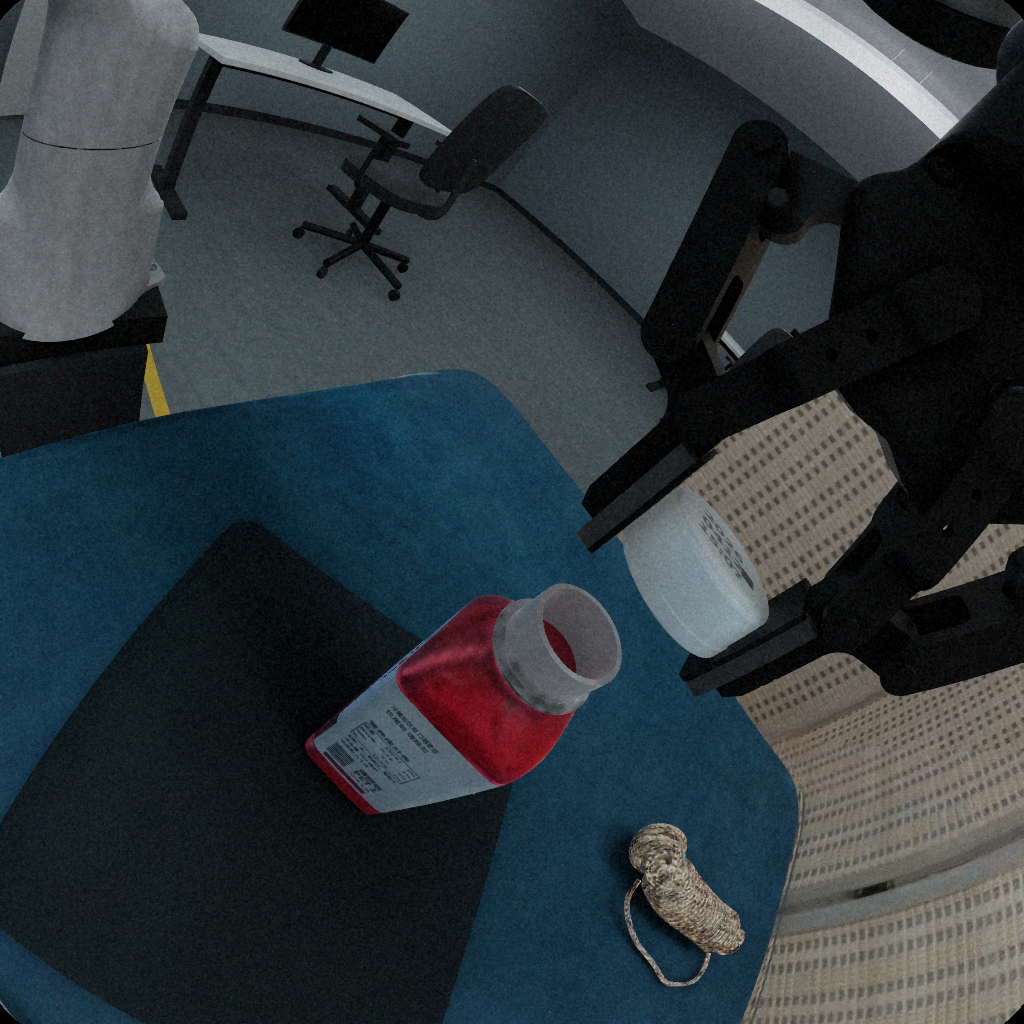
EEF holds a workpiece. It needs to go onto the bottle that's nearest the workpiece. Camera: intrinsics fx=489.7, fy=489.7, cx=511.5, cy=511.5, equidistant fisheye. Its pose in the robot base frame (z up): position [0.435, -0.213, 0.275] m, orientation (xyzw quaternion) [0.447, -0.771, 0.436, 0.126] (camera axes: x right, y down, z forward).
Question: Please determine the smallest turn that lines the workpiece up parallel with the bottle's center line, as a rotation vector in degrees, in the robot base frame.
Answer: [-6, 0, 0]

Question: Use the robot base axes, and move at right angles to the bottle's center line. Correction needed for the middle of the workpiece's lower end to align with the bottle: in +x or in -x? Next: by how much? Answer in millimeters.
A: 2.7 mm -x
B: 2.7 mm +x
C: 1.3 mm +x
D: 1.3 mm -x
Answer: B

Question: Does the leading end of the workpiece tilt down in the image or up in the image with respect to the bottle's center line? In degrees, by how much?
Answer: 1° down

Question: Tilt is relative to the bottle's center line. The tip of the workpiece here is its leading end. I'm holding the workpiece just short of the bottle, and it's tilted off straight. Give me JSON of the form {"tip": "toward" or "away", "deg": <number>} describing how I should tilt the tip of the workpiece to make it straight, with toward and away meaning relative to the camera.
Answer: {"tip": "away", "deg": 6}

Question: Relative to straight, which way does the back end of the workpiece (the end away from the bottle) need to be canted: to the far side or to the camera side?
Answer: Camera side

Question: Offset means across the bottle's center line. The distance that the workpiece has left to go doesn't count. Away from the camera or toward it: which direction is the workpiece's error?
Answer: Toward the camera.

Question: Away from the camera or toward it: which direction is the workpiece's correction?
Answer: Away from the camera.

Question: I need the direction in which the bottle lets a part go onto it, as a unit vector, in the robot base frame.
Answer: [0.00, 0.00, -1.00]
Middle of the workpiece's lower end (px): x=673, y=587
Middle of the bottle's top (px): x=582, y=632
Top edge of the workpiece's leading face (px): x=631, y=522
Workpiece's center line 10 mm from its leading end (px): x=705, y=566
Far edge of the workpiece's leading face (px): x=693, y=574
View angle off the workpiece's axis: 69°
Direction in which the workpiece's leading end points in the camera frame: [-0.64, 0.58, 0.50]
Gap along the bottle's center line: 34.4 mm
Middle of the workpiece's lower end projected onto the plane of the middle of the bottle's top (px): x=583, y=643
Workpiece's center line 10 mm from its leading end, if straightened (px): x=704, y=567
